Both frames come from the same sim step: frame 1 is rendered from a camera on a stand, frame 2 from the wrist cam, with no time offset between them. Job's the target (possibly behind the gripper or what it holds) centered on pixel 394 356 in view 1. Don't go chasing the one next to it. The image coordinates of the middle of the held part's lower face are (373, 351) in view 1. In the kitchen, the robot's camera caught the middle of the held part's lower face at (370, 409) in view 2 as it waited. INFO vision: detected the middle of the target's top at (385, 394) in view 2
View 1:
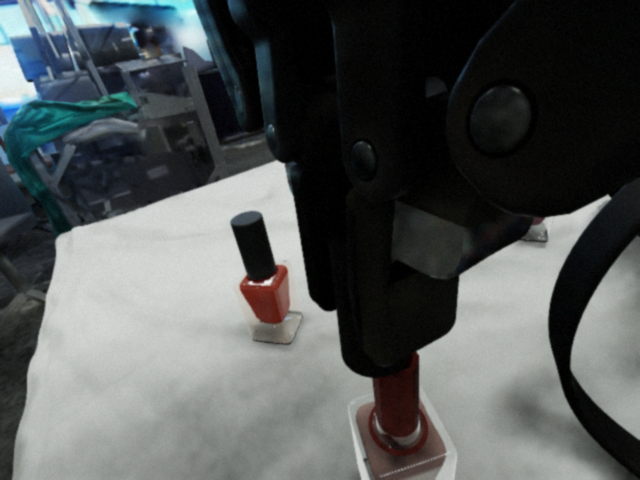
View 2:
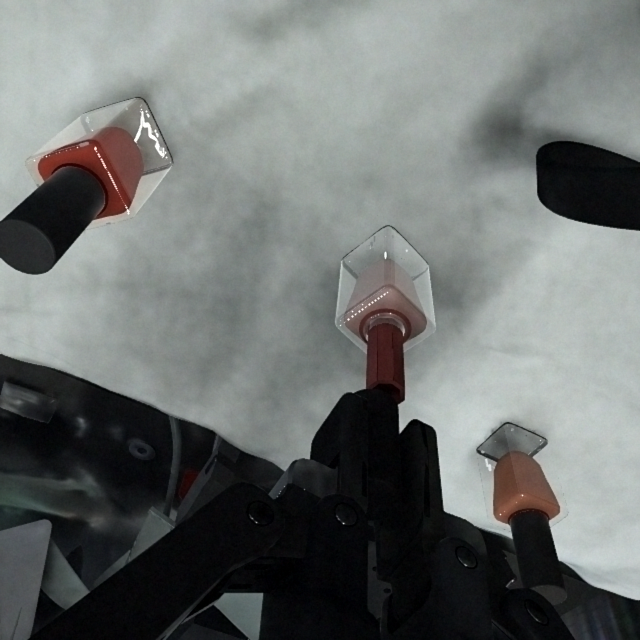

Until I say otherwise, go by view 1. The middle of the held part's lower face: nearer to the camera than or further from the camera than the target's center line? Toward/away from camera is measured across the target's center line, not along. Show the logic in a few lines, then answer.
View 1: leading end at (373, 351), target at (394, 356)
View 2: leading end at (370, 409), target at (385, 394)
Let g be the gap along the axis, d the offset away from view 1's camera, and s the offset to the right in view 1
s ≈ -5.2 mm
In view 1 it looks 1.1 mm out along the axis: 0.63 g + 0.78 d + 0.03 s = 1.1
In view 2 it looks 4.5 mm out along the axis: 0.7 g - 0.66 d - 0.26 s = 4.5
Solving: g = 3.4 mm, d = -1.1 mm
So: Nearer

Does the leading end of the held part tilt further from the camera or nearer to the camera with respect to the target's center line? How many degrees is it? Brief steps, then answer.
If it were straight, the held part would be seen about 40° from end-on
It's seen about 44° from end-on
Its back end leans 44 - 40 = 4° further from the camera, so its leading end points nearer to the camera
So: Nearer, 4°

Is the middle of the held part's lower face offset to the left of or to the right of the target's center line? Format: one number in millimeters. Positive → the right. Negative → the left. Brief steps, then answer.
Leading end at (373, 351), target at (394, 356)
Gap along the axis ≈ 3.4 mm
Pushed straight on, it lands at (374, 360)
Its miss has a component of 20.1 px to the left
Scale that way ≈ 3.83 px/mm
Offset = 20.1 / 3.83 = 5.2 mm
So: -5.2
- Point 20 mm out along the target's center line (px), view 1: (391, 299)
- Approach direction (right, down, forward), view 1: [0.15, 0.85, 0.51]
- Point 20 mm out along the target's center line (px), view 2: (385, 445)
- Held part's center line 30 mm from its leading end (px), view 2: (369, 486)
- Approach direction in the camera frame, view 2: [0.09, -0.61, 0.79]
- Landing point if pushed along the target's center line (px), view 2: (371, 401)

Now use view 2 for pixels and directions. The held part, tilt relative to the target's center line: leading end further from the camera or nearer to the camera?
Further
